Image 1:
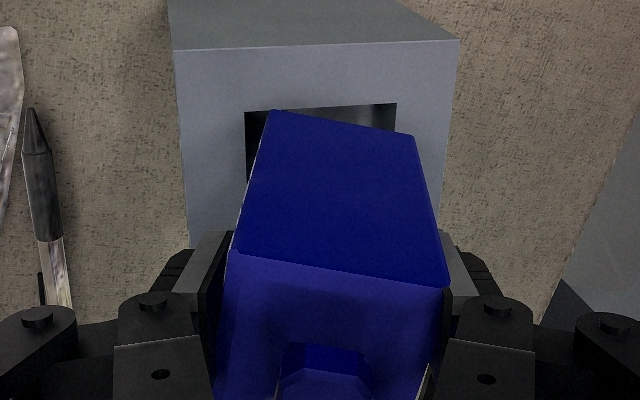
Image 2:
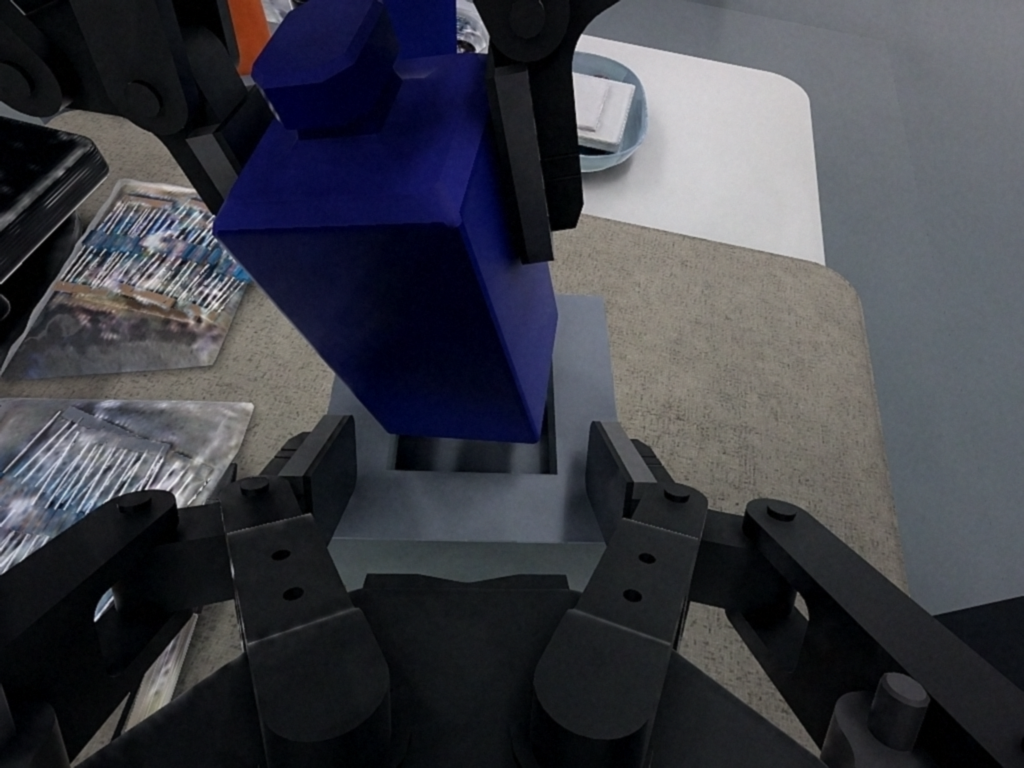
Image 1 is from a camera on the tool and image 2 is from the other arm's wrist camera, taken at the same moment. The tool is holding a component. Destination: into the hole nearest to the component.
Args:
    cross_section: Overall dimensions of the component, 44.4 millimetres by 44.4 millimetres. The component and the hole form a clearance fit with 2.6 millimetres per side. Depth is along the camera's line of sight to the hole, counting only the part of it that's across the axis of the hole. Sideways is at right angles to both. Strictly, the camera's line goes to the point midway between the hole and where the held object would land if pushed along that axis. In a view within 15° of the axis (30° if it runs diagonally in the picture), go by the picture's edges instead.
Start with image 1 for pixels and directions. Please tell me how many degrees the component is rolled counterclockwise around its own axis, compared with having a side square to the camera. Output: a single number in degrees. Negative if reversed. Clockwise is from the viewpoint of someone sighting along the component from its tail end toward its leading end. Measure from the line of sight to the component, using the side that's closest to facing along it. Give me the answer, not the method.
-9
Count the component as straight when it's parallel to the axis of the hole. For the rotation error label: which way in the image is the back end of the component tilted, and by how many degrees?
Left, 14°
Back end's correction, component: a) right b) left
a
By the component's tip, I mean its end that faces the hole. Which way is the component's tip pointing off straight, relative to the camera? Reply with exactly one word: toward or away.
away
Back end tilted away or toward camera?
toward
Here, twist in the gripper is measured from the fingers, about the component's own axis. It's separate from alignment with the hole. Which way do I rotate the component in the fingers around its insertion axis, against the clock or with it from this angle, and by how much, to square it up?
Against the clock, 11°
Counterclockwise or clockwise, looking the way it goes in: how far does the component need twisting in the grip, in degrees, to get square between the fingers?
counterclockwise, 11 degrees
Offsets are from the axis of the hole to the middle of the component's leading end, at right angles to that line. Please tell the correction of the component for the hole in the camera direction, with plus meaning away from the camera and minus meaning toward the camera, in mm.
+2.3 mm
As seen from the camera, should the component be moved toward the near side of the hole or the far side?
far
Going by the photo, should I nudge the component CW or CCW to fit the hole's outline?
Nudge it 9° CCW.
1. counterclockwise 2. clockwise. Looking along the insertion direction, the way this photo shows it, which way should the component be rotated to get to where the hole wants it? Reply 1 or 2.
1
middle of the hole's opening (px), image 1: (320, 177)
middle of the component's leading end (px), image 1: (328, 185)
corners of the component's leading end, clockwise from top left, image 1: (269, 106), (415, 134), (381, 256), (249, 232)
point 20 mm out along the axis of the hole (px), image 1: (336, 205)
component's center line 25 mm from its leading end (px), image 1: (327, 226)
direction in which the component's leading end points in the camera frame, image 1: [0.03, -0.47, 0.88]
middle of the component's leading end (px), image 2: (475, 372)
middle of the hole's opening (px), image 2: (475, 398)
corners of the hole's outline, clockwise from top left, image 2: (403, 330), (551, 337), (558, 475), (384, 470)
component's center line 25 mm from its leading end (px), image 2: (451, 320)
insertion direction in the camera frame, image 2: [-0.07, 0.52, 0.85]
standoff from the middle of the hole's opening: 11.2 mm
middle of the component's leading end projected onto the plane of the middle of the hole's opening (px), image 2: (475, 391)
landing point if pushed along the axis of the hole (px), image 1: (320, 170)
